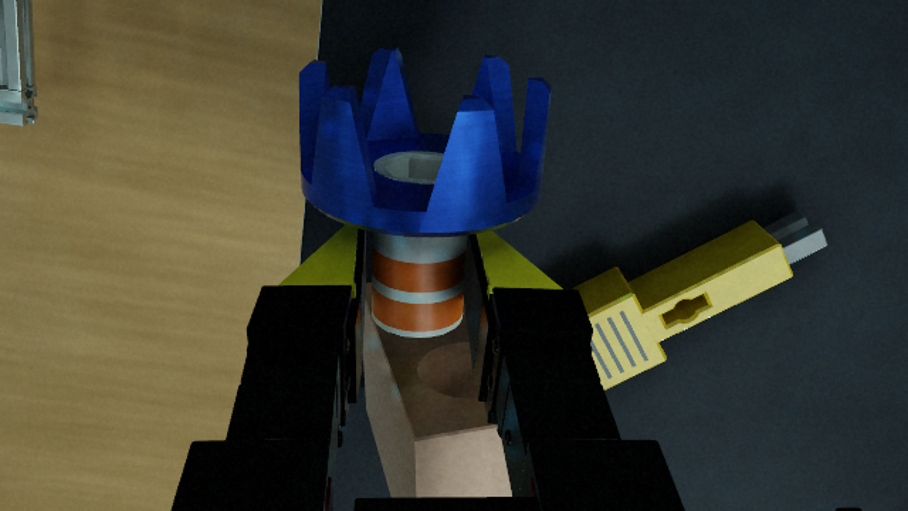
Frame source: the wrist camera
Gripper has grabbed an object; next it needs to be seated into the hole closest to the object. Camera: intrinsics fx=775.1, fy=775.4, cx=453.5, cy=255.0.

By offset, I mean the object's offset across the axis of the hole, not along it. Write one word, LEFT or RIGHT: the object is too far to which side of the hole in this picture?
LEFT

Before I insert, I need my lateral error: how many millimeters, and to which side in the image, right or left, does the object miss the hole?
13.8 mm, left

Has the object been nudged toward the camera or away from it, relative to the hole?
Away from it

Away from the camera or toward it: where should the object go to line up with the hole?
Toward it

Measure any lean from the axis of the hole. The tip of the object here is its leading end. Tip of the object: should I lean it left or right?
Right.
